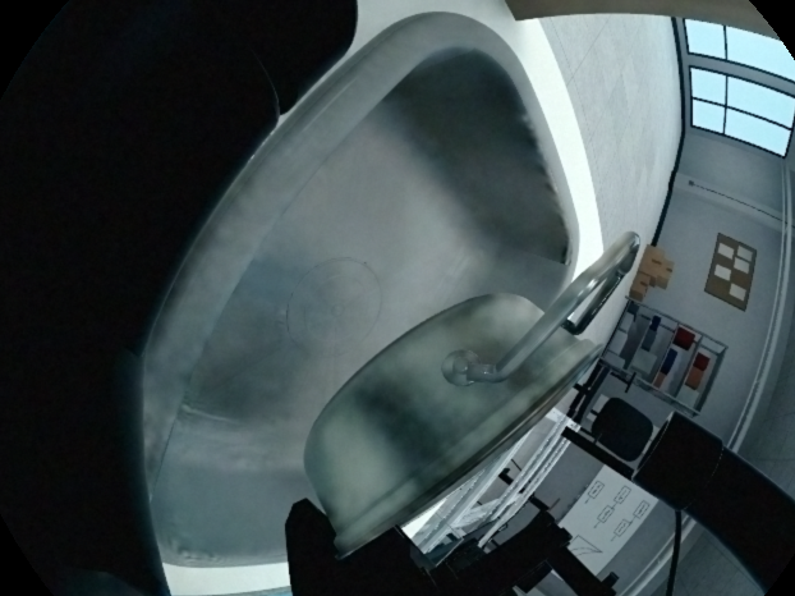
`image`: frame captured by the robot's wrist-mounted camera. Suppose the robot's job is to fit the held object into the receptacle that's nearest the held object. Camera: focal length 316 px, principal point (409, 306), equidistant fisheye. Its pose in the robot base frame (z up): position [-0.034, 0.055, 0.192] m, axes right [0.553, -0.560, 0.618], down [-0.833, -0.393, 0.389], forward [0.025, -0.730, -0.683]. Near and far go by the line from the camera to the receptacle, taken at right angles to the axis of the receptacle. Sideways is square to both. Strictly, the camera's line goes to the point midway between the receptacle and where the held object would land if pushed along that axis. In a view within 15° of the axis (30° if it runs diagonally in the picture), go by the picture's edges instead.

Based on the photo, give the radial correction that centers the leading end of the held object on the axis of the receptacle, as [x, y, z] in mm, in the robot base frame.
[-3.3, -14.6, 0.0]

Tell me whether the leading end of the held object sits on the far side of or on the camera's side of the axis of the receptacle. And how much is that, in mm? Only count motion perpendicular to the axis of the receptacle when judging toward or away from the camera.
15 mm to the camera's side

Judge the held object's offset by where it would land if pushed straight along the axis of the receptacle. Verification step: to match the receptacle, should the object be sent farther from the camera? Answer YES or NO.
YES

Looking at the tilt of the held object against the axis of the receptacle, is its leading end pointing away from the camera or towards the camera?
towards

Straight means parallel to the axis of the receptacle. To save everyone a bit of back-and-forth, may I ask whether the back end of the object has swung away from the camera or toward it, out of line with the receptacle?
Away

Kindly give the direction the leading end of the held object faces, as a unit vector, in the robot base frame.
[0.22, 0.18, -0.96]

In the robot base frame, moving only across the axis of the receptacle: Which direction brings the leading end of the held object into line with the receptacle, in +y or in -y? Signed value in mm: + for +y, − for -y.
-15

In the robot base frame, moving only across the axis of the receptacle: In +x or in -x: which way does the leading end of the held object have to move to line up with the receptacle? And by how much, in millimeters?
3 mm -x

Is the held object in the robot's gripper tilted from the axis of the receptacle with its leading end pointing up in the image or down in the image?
up

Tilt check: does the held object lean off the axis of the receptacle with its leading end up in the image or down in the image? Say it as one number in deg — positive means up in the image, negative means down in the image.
10

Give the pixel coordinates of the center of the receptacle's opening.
(417, 390)

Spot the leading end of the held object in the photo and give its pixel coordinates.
(421, 392)

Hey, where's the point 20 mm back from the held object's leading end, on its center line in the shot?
(459, 439)

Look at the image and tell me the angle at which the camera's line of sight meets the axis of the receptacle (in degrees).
57

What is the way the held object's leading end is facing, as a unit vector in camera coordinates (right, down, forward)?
[-0.57, -0.63, 0.53]

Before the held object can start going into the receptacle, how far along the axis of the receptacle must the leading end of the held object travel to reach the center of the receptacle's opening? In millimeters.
11 mm

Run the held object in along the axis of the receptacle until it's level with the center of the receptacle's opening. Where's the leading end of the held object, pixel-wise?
(400, 374)

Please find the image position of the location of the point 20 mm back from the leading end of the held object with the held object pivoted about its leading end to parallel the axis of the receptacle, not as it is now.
(464, 428)

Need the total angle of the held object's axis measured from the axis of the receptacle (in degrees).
16
